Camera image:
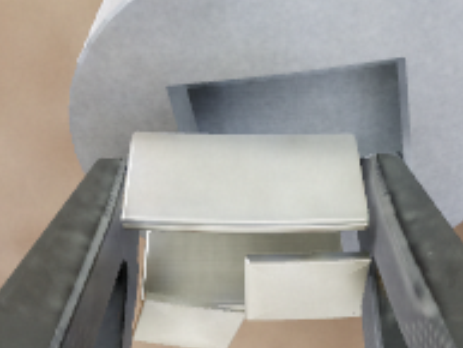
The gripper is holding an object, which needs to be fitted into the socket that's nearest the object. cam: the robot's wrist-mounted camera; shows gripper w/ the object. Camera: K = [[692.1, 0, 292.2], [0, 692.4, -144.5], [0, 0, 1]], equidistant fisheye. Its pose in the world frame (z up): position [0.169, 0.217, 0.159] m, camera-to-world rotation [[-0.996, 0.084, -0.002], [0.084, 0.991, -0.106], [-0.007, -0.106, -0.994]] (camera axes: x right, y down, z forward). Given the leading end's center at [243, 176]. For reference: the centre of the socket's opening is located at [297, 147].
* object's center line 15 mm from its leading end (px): [244, 256]
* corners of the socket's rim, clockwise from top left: [165, 85], [405, 56], [413, 195], [206, 219]
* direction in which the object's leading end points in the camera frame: [-0.06, -0.45, 0.89]
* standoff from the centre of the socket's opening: 7.5 mm
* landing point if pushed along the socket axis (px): [244, 145]
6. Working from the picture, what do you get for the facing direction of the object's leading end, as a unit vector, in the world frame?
[0.02, -0.54, -0.84]
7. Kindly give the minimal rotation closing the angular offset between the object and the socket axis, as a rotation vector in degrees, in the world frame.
[9, 1, 0]
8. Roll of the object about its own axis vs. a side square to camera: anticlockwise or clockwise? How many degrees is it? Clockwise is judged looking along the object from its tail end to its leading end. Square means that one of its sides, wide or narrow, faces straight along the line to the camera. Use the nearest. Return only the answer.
0 degrees
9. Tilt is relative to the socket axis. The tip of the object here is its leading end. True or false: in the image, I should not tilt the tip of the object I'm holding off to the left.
True
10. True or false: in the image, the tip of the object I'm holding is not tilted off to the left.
False
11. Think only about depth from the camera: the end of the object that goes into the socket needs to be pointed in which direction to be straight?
Away from the camera
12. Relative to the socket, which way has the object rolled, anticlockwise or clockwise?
clockwise
